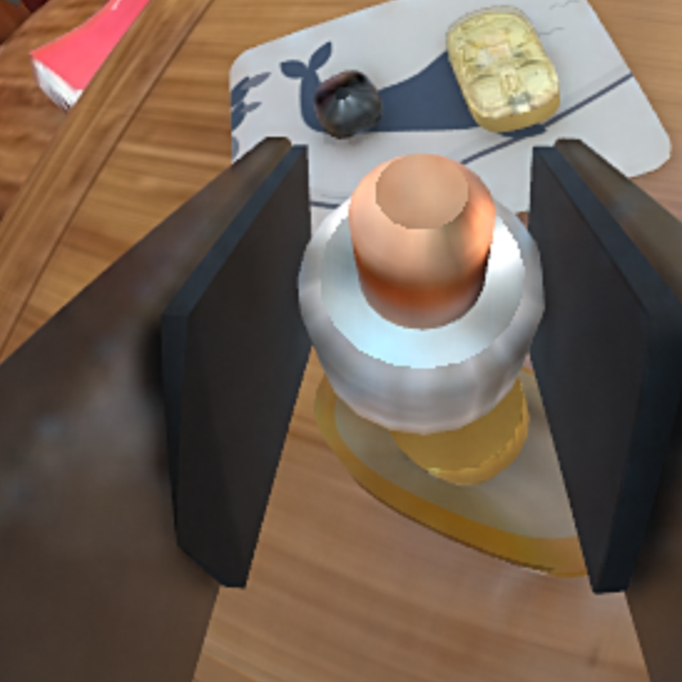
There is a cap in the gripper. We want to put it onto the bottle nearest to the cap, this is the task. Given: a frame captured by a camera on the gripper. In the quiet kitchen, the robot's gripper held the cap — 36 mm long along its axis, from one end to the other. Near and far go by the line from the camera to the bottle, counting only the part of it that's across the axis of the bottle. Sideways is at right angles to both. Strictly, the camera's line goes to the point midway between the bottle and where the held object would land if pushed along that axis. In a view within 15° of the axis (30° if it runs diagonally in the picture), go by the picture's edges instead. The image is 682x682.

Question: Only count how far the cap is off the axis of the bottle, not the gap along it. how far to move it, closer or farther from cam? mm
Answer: closer, 3 mm
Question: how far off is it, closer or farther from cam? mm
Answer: farther, 3 mm
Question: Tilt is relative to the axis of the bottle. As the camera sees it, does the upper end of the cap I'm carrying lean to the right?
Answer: Yes
